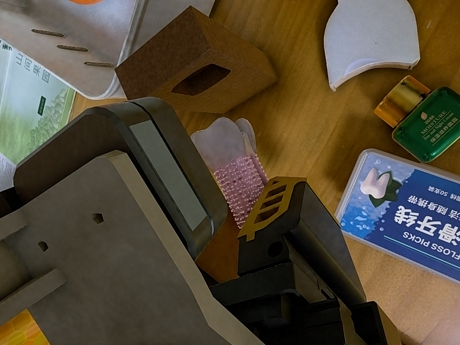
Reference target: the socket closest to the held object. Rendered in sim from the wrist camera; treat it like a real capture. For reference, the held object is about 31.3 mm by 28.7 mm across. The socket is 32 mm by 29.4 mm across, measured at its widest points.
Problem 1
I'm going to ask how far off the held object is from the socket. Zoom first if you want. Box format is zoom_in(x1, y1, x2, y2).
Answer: zoom_in(80, 60, 280, 260)
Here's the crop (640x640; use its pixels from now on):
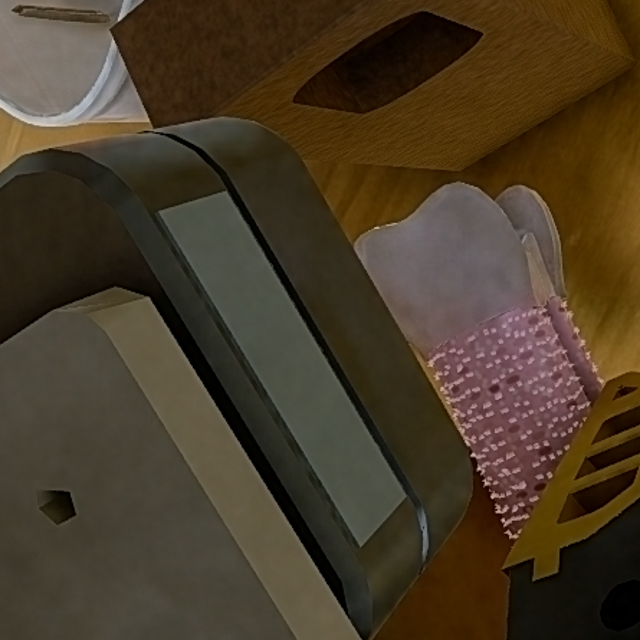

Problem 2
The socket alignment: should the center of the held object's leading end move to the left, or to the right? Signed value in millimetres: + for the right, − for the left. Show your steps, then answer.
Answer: Leading end at (440, 208), socket at (390, 67)
Gap along the axis ≈ 27.4 mm
Pushed straight in, it lands at (376, 69)
Its miss has a component of 13.4 px to the left
Scale that way ≈ 5.63 px/mm
Offset = 13.4 / 5.63 = 2.4 mm
So: 2.4

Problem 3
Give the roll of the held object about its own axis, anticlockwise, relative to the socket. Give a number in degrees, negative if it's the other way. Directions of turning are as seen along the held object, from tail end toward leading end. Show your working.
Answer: Across its leading end, its midline runs from (390, 238) to (494, 177)
Matched to the socket, that would run from (390, 238) to (493, 177)
So it's rolled about 1° clockwise
So: -1

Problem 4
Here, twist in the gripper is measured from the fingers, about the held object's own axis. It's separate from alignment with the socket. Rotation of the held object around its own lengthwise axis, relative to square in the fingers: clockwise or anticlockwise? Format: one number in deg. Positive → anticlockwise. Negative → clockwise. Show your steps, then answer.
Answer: Across its leading end, its midline runs from (390, 238) to (494, 177)
Square in the fingers, that would run from (390, 238) to (493, 177)
So it's rolled about 1° clockwise
So: -1

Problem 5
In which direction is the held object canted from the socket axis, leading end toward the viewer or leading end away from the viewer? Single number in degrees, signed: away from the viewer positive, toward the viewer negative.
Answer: 0
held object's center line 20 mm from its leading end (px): (488, 311)
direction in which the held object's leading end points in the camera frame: [-0.42, -0.91, 0.05]
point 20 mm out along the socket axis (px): (436, 167)
